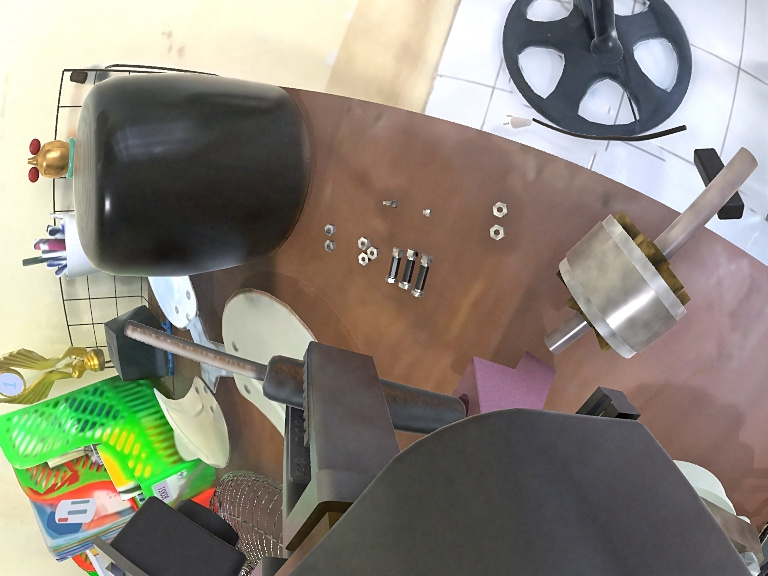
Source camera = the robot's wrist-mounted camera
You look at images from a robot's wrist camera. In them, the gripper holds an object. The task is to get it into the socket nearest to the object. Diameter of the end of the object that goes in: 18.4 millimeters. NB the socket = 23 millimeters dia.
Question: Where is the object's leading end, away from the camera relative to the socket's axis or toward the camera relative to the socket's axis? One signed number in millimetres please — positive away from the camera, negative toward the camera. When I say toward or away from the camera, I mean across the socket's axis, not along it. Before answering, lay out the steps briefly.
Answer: Leading end at [456, 418], socket at [457, 418]
Gap along the axis ≈ 1.9 mm
Pushed straight in, it lands at [460, 419]
Its miss has a component of 3.3 px toward the camera
Scale that way ≈ 0.76 px/mm
Offset = 3.3 / 0.76 = 4.3 mm
Final answer: -4.3
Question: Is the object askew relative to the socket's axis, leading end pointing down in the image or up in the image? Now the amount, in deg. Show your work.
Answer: Leading end at [456, 418]
50 mm back along its center line: [343, 395]
If it were straight, that would be at [341, 382]
The difference has a component of 11.2 px down in the image
At about 2.58 px/mm, that's 11.2 / 2.58 = 4.3 mm
Its back end leans asin(4.3 / 50) = 5° that way, so its leading end points up in the image
Final answer: Up, 5°
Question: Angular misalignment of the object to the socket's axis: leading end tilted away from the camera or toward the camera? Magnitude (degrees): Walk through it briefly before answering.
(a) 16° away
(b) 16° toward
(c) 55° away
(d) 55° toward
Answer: If it were straight, the object would be seen about 71° from end-on
It's seen about 55° from end-on
Its back end leans 71 - 55 = 16° toward the camera, so its leading end points away from the camera
Final answer: a
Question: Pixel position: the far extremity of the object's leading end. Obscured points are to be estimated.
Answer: [446, 415]
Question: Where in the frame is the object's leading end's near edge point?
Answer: [467, 420]
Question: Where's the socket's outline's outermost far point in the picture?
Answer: [449, 416]
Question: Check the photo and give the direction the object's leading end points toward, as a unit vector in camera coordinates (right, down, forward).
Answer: [0.90, 0.31, 0.31]
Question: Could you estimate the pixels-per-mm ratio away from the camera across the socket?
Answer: 0.7
